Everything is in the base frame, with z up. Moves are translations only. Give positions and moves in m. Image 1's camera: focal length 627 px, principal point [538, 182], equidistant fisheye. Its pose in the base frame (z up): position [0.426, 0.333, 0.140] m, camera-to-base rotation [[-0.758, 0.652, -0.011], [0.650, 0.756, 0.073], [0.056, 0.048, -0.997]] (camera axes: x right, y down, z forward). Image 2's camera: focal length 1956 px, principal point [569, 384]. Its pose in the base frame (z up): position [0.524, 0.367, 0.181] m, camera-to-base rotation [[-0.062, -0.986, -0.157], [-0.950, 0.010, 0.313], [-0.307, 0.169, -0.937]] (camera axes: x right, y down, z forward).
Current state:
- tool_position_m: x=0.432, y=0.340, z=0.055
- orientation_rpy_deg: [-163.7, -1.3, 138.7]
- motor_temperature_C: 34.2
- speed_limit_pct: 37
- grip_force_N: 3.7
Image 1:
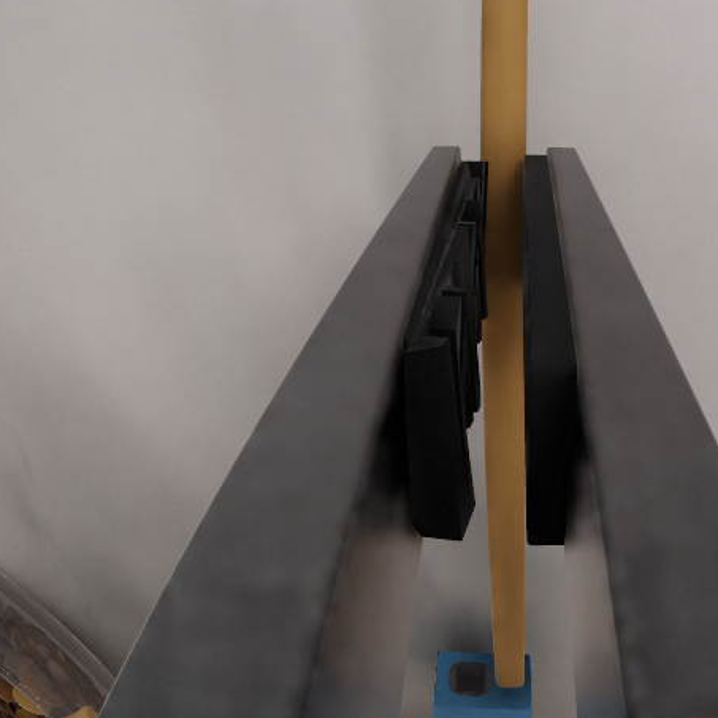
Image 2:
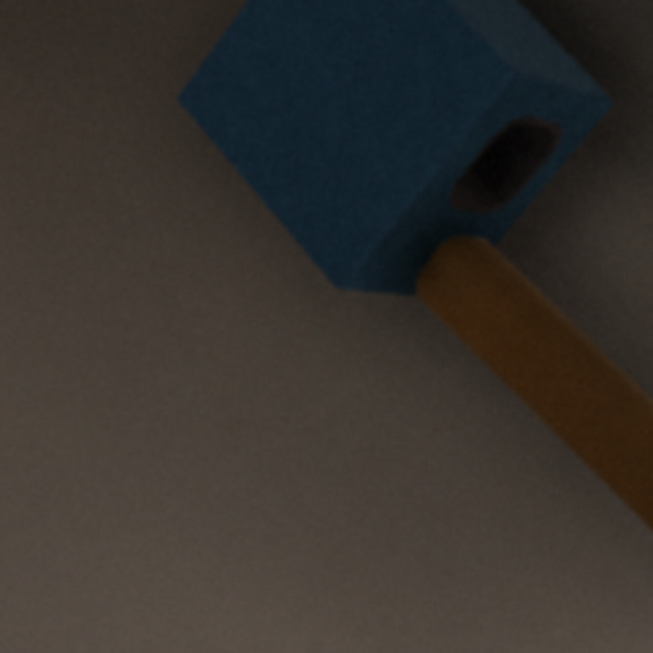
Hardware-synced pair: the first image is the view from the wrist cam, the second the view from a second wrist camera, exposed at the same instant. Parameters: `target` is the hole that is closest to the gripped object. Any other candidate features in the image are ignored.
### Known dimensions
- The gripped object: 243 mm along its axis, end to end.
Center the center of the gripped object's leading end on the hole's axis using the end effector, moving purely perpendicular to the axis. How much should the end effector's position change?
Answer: x=0.007, y=-0.007, z=0.000
